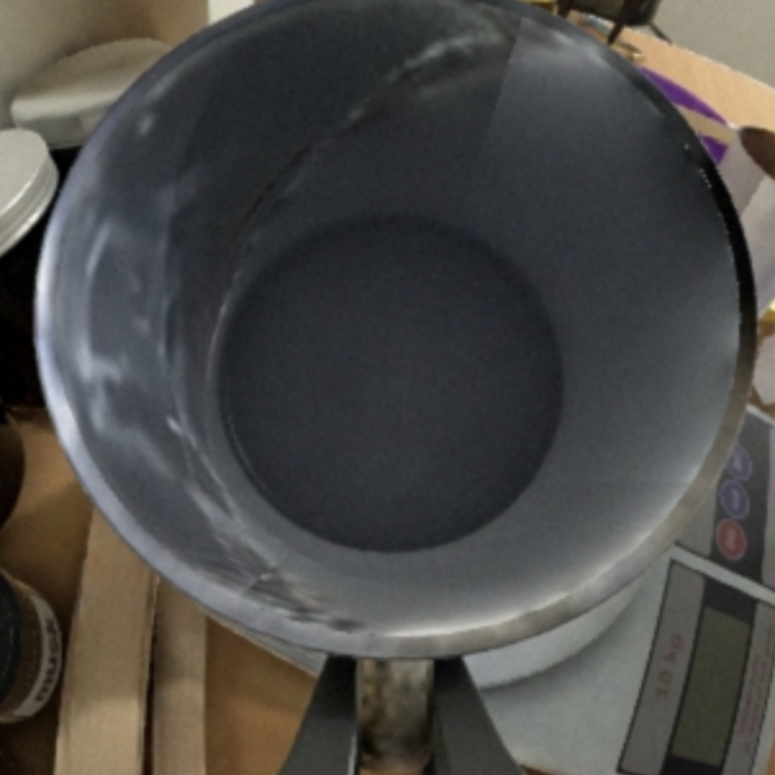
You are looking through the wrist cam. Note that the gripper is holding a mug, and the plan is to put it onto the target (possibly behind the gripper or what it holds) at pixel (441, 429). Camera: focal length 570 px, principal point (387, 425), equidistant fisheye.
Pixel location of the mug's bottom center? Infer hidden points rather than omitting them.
(390, 377)
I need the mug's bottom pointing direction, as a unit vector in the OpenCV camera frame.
[-0.01, 0.11, 0.99]
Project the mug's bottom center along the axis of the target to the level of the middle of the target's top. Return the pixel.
(386, 426)
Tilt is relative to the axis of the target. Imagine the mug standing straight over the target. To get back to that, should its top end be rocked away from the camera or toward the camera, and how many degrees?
Away from the camera, 21.8 degrees.
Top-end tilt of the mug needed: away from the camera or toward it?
The top end needs tilting 21.8° away from the camera.
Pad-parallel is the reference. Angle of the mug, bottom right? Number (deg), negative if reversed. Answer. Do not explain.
0.5
